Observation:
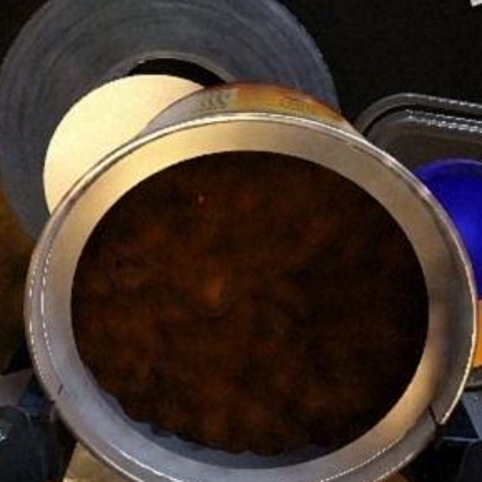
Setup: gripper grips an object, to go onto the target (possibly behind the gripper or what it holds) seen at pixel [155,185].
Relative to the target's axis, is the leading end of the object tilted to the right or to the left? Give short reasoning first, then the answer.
Leading end at (247, 215)
50 mm back along its center line: (246, 303)
If it were straight, that would be at (264, 300)
The difference has a component of 17.0 px to the left
At about 4.67 px/mm, that's 17.0 / 4.67 = 3.6 mm
Its rear end leans asin(3.6 / 50) = 4° that way, so its leading end points to the right
So: Right

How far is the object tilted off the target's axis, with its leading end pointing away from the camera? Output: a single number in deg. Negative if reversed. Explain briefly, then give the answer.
Leading end at (247, 215)
50 mm back along its center line: (246, 303)
If it were straight, that would be at (264, 300)
The difference has a component of 4.9 px further from the camera
At about 4.27 px/mm, that's 4.9 / 4.27 = 1.1 mm
Its rear end leans asin(1.1 / 50) = 1° that way, so its leading end points nearer to the camera
So: -1

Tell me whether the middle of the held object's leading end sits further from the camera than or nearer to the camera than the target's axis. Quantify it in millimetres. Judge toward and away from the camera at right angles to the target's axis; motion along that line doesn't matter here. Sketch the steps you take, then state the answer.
Leading end at (247, 215), target at (155, 185)
Gap along the axis ≈ 7.1 mm
Pushed straight on, it lands at (246, 208)
Its miss has a component of 15.4 px further from the camera
Scale that way ≈ 2.91 px/mm
Offset = 15.4 / 2.91 = 5.3 mm
So: 5.3 mm further

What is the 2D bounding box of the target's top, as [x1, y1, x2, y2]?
[43, 74, 265, 286]
